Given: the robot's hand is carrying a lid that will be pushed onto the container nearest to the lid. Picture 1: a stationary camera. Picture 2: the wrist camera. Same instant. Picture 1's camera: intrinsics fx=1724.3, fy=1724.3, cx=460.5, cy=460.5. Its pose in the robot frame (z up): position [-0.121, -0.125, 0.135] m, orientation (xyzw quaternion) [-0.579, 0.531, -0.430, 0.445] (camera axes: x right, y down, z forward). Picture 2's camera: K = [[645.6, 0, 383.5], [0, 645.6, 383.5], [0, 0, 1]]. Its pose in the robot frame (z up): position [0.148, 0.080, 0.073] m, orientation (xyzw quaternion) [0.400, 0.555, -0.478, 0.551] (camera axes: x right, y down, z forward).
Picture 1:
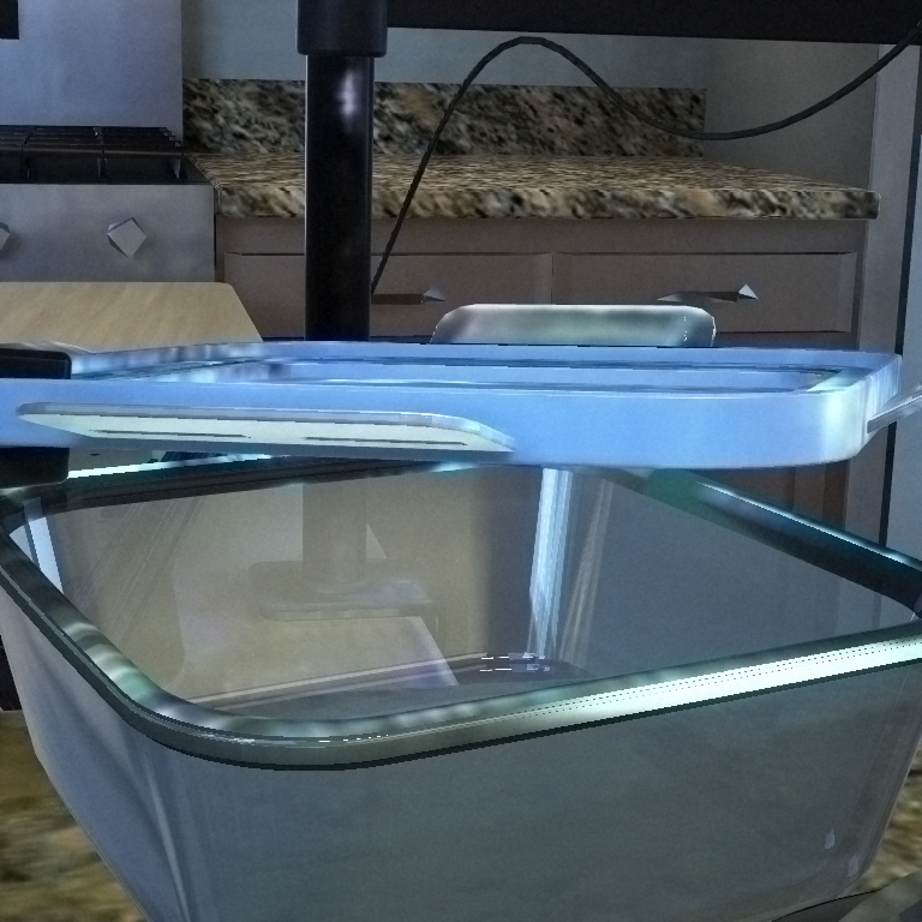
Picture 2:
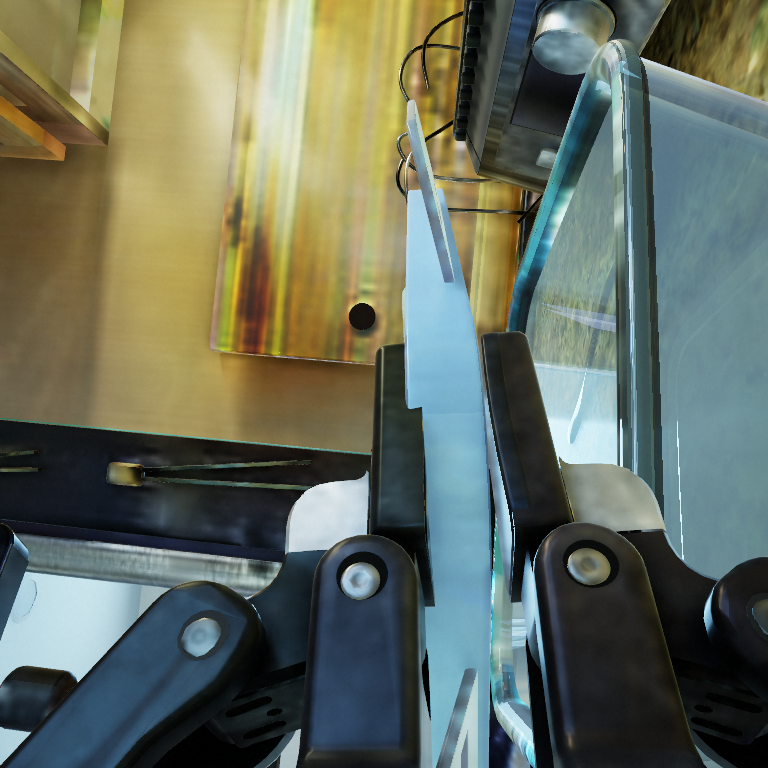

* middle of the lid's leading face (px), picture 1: (455, 415)
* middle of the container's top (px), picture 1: (439, 537)
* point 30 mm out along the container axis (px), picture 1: (442, 387)
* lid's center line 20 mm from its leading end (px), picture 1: (455, 319)
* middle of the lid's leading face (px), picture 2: (458, 508)
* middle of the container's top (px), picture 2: (533, 438)
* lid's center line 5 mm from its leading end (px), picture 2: (441, 509)
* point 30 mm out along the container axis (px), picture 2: (429, 428)
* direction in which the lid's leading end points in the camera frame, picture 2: [1.00, -0.04, -0.06]
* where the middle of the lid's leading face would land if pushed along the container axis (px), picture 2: (522, 515)
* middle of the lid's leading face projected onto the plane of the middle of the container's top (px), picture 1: (452, 505)

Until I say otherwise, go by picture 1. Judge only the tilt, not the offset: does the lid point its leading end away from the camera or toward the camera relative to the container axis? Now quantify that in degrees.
toward, 7°

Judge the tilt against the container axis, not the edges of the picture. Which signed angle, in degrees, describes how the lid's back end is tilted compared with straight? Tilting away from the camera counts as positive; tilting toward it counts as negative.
+7°

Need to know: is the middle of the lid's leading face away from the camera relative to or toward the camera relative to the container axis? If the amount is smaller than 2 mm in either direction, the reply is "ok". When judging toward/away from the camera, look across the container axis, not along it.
away

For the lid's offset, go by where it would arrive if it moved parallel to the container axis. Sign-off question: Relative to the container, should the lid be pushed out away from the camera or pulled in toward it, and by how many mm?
In toward the camera, 24 mm

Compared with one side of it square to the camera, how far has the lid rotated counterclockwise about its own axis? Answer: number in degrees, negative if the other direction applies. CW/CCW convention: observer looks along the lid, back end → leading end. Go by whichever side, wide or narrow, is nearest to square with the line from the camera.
-18
